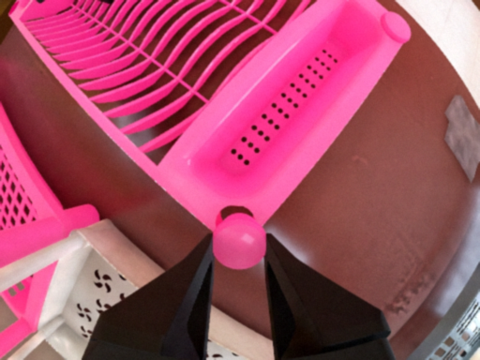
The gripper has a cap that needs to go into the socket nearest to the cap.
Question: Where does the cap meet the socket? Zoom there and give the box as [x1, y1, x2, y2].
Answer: [180, 180, 280, 280]
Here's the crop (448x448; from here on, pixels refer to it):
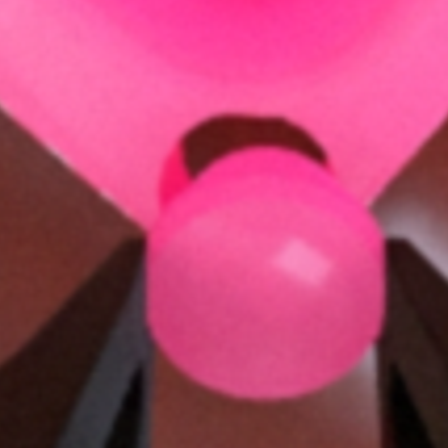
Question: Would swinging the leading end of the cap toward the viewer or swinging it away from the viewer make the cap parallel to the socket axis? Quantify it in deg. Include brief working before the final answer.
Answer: If it were straight, the cap would be seen about 17° from end-on
It's seen about 28° from end-on
Its tail end leans 28 - 17 = 11° away from the viewer, so its leading end points toward the viewer
Final answer: Away, 11°
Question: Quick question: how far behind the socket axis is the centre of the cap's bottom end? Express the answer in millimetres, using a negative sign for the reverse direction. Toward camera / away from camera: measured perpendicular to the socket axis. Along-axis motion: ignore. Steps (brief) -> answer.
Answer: Leading end at (265, 224), socket at (248, 197)
Gap along the axis ≈ 3.3 mm
Pushed straight in, it lands at (265, 217)
Its miss has a component of 19.0 px away from the viewer
Scale that way ≈ 7.16 px/mm
Offset = 19.0 / 7.16 = 2.7 mm
Final answer: 2.7
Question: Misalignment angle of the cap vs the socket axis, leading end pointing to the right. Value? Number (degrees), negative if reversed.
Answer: -2
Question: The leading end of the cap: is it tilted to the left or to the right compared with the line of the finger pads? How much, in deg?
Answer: 0°
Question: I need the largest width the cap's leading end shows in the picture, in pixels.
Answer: 168 px
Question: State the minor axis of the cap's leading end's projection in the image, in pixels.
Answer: 147 px
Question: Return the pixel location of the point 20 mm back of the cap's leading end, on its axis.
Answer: (265, 305)
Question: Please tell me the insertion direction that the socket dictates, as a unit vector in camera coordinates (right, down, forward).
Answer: [0.01, -0.06, 1.00]
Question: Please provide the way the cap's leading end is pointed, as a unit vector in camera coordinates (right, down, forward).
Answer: [-0.01, -0.25, 0.97]
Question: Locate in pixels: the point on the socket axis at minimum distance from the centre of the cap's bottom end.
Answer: (247, 203)
